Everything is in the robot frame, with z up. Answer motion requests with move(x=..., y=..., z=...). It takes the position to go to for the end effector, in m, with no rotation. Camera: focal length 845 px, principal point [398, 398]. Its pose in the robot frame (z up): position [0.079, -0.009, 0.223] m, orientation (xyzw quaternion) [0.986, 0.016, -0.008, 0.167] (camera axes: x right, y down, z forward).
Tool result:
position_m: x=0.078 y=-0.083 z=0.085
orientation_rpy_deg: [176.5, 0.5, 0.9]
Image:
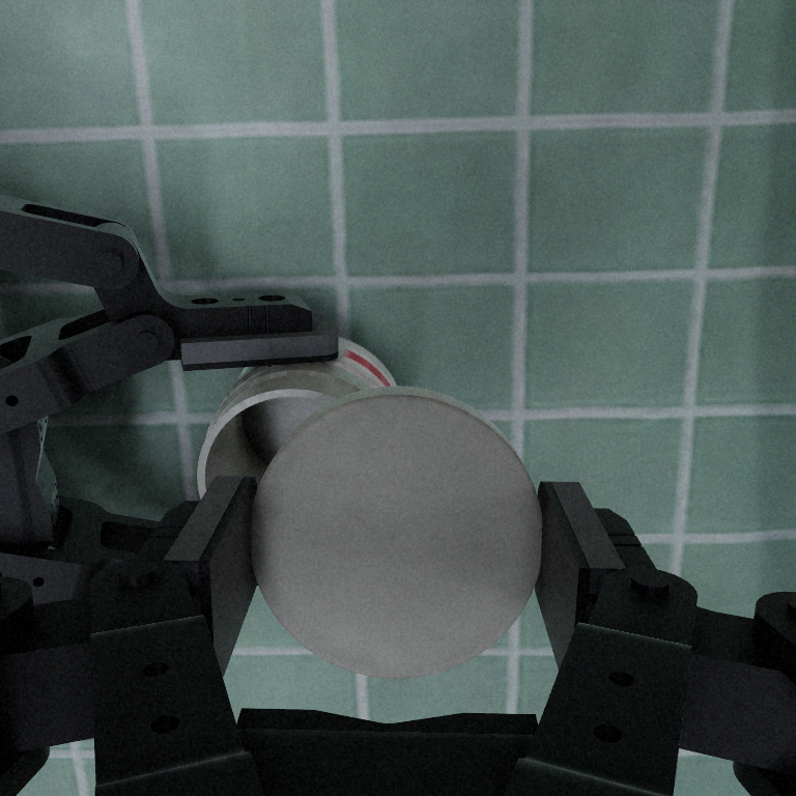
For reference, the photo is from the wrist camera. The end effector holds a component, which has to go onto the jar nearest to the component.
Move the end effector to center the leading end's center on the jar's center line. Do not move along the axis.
move(x=0.054, y=-0.090, z=0.085)
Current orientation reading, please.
[176.5, 0.5, 0.9]
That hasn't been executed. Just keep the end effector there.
move(x=0.078, y=-0.083, z=0.085)
